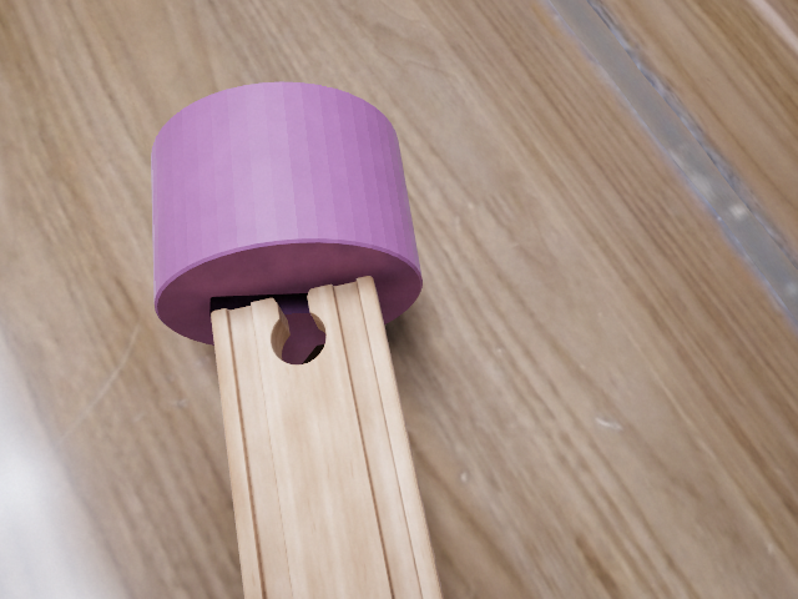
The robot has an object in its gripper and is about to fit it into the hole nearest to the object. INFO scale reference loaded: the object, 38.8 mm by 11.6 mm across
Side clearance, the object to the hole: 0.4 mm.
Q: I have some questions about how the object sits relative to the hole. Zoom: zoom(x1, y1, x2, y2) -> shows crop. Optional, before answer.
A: zoom(80, 179, 500, 599)
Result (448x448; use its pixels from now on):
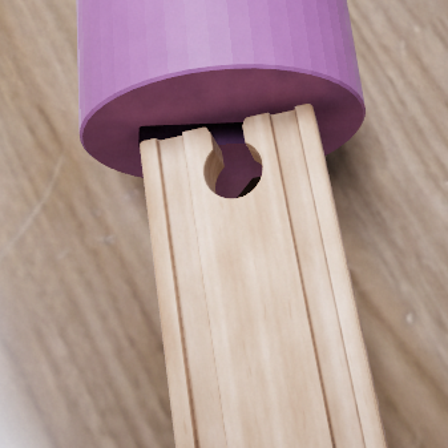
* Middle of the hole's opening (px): (227, 133)
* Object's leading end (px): (230, 130)
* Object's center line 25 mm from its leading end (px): (248, 236)
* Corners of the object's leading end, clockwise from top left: (137, 140), (311, 100), (317, 121), (153, 159)
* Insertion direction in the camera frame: [-0.14, -0.91, 0.38]
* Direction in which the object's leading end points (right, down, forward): [-0.21, -0.89, 0.40]
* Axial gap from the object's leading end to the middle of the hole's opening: 2 mm
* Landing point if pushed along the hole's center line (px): (229, 124)
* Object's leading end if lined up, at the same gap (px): (227, 140)
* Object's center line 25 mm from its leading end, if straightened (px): (241, 238)
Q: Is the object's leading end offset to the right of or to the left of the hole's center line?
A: Right
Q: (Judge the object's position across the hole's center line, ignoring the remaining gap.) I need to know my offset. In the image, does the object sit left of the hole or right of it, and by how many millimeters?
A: Right of it, 1 mm
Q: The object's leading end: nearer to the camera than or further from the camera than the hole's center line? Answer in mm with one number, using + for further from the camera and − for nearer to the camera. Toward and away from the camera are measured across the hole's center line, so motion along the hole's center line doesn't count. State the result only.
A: -5
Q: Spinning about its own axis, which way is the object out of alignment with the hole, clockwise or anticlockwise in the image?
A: It's out anticlockwise.
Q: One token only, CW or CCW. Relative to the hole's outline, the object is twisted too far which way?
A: CCW
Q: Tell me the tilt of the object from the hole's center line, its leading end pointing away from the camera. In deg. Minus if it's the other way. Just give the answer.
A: +1.3
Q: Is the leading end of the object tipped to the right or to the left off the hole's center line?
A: Left
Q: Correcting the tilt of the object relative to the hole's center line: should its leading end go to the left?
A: No
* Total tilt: 3.8 deg
